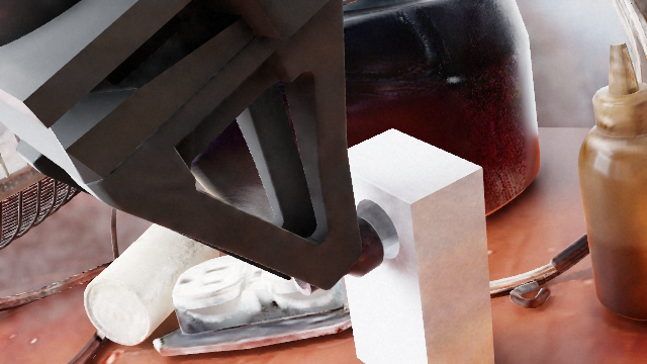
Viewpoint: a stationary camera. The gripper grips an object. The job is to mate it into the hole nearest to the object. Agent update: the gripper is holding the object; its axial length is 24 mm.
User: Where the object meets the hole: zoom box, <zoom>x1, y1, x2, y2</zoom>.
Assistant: <zoom>320, 190, 430, 300</zoom>
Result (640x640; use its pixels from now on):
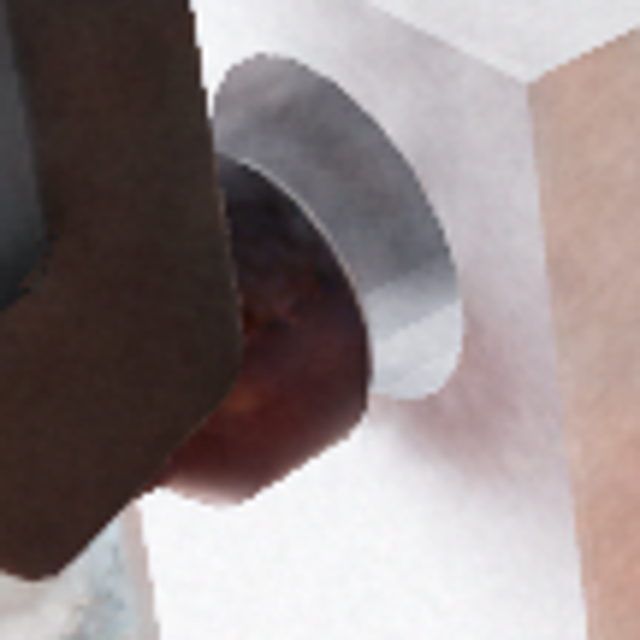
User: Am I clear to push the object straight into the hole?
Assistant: Not yet. Move the object 1.3 mm up in the image and 1.2 mm towards the camera. Then slide it straight in.
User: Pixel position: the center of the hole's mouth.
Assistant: (333, 225)
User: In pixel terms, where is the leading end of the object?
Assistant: (283, 281)
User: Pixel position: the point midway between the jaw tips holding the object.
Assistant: (25, 448)
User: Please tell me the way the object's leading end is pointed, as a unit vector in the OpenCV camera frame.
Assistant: [0.80, -0.41, 0.44]
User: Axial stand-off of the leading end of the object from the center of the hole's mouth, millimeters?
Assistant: 3.2 mm
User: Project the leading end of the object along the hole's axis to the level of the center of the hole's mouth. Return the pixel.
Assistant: (334, 254)
